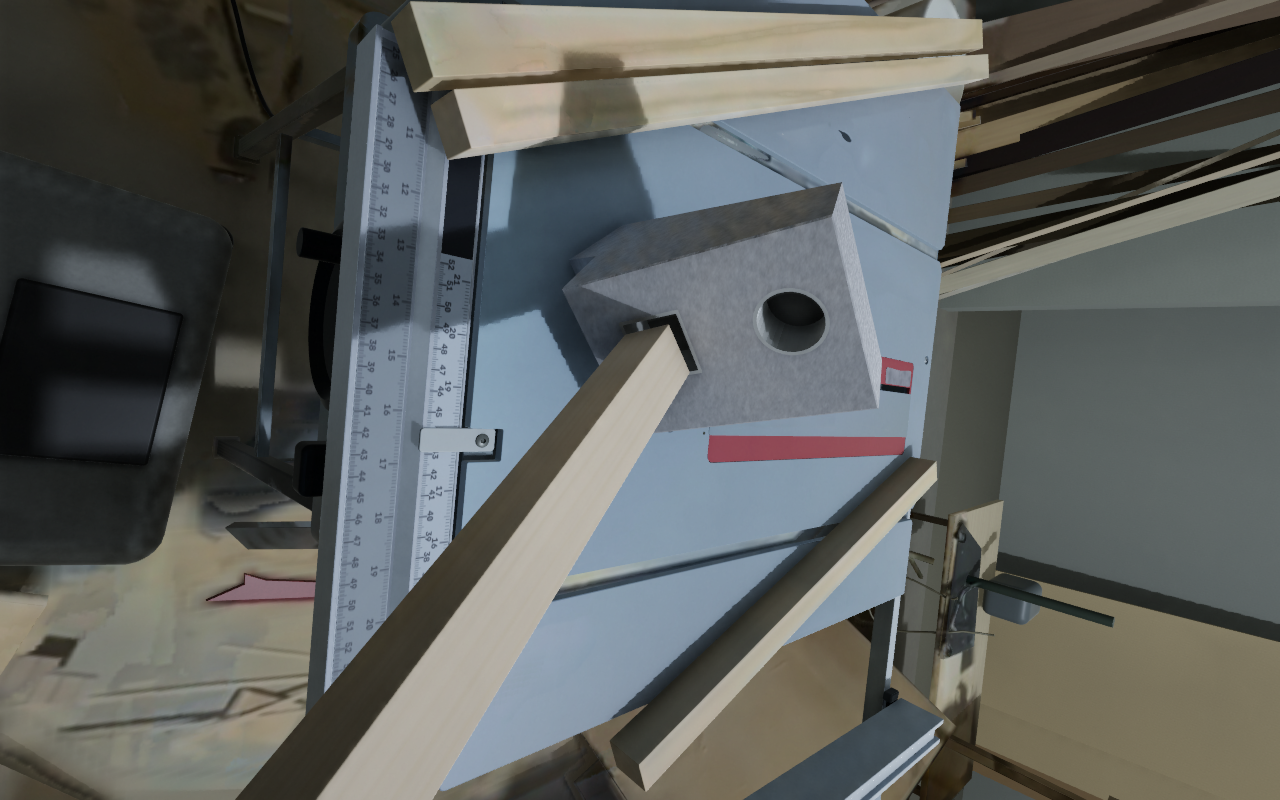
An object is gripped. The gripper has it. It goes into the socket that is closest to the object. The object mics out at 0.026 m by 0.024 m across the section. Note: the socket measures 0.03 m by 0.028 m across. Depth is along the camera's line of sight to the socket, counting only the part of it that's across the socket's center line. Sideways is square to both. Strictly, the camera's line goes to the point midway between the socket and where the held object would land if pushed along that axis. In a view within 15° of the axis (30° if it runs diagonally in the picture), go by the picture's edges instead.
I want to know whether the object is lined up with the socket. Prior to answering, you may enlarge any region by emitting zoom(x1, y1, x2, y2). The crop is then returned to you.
zoom(570, 290, 770, 490)
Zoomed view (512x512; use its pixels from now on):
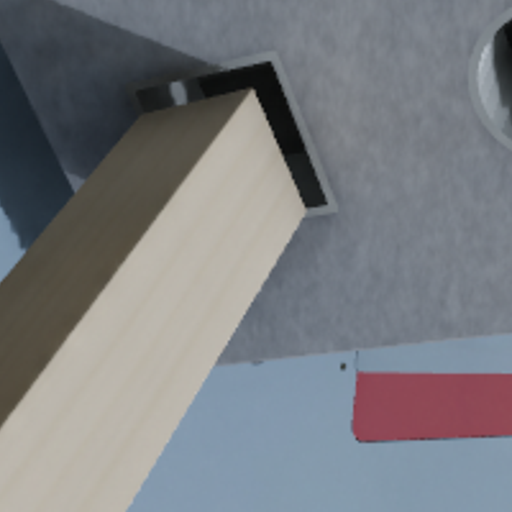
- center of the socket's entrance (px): (231, 148)
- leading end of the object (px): (223, 162)
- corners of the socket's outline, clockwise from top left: (134, 91), (271, 60), (328, 205), (195, 227)
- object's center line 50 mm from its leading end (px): (110, 320)
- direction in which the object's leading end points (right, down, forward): [0.38, -0.56, 0.74]
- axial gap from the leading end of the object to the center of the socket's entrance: 2.1 mm
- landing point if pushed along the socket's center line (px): (227, 156)
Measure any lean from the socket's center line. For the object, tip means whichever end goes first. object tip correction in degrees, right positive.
-2
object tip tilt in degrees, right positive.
2
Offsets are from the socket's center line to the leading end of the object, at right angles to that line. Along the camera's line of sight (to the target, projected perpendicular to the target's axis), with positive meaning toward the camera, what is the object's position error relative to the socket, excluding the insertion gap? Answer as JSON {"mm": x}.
{"mm": -2.1}
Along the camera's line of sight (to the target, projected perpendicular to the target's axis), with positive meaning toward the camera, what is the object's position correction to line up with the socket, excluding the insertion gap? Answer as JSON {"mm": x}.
{"mm": 2.1}
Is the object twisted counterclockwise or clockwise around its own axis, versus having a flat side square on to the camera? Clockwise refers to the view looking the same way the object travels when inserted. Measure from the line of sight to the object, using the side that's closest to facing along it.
clockwise
